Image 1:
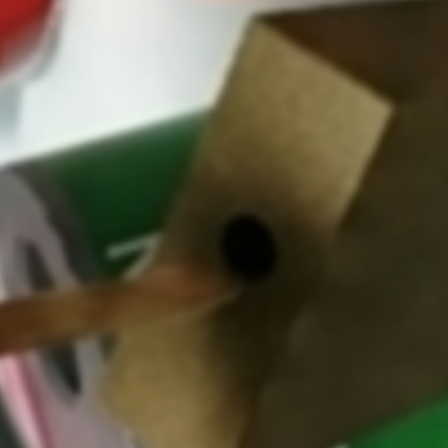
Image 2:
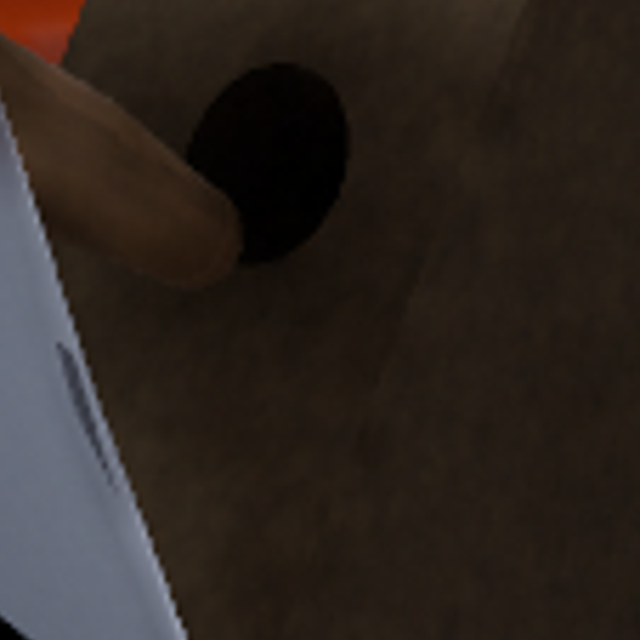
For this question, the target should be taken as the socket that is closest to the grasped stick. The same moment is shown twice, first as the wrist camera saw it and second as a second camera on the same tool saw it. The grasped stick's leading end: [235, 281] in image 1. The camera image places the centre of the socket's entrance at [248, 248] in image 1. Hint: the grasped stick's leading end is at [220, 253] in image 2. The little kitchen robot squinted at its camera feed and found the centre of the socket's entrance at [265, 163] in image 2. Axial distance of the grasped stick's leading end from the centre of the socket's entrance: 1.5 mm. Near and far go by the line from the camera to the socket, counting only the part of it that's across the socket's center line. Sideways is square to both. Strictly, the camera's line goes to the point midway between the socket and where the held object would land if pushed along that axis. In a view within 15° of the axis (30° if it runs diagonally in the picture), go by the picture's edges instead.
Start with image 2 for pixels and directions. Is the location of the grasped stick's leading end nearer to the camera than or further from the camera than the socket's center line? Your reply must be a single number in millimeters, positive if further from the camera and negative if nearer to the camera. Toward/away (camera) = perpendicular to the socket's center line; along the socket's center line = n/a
-1
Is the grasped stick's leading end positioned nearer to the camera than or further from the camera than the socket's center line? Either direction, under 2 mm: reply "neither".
neither
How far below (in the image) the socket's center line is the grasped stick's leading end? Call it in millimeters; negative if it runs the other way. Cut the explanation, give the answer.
3
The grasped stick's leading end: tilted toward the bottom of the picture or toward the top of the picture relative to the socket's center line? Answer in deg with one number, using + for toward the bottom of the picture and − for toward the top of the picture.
5
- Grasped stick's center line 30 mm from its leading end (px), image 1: [52, 318]
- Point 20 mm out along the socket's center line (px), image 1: [128, 283]
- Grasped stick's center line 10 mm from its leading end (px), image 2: [44, 149]
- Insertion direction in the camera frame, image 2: [0.57, 0.33, 0.75]
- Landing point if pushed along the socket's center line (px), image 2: [246, 264]
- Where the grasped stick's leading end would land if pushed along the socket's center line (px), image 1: [243, 278]
